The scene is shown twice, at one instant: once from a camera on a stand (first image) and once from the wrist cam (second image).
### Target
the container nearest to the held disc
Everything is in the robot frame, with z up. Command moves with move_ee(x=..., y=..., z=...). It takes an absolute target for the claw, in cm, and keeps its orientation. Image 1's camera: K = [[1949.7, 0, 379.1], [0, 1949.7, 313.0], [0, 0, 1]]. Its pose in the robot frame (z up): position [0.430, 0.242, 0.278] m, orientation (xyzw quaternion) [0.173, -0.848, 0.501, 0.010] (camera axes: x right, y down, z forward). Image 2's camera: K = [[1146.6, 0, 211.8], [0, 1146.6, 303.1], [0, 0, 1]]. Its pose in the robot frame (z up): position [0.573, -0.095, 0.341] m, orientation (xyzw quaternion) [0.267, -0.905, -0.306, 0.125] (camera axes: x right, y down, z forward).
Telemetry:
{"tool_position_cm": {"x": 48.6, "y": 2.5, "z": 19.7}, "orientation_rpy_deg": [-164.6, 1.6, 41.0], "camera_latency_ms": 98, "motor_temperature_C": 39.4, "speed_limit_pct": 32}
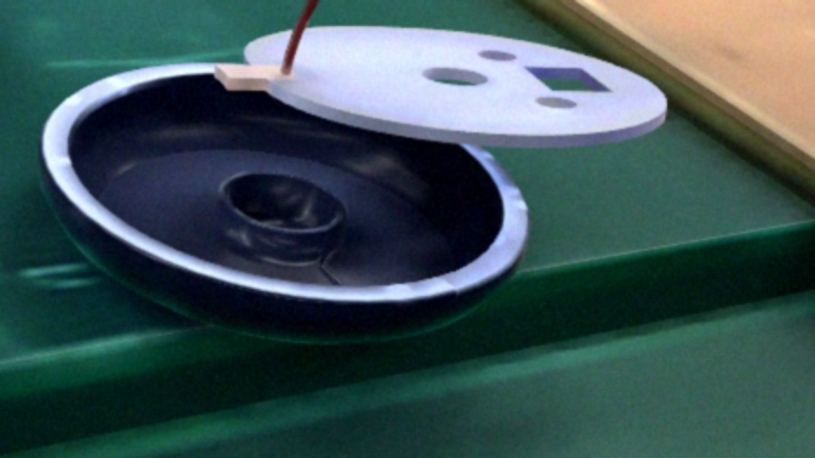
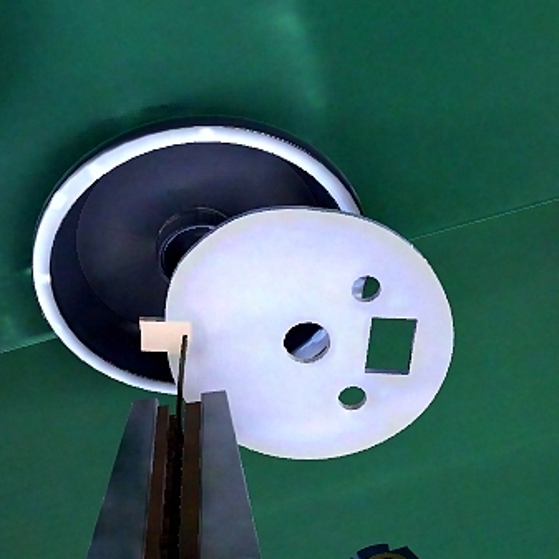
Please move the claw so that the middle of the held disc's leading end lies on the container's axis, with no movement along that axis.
move_ee(x=50.3, y=3.0, z=19.7)
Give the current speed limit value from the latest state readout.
32%
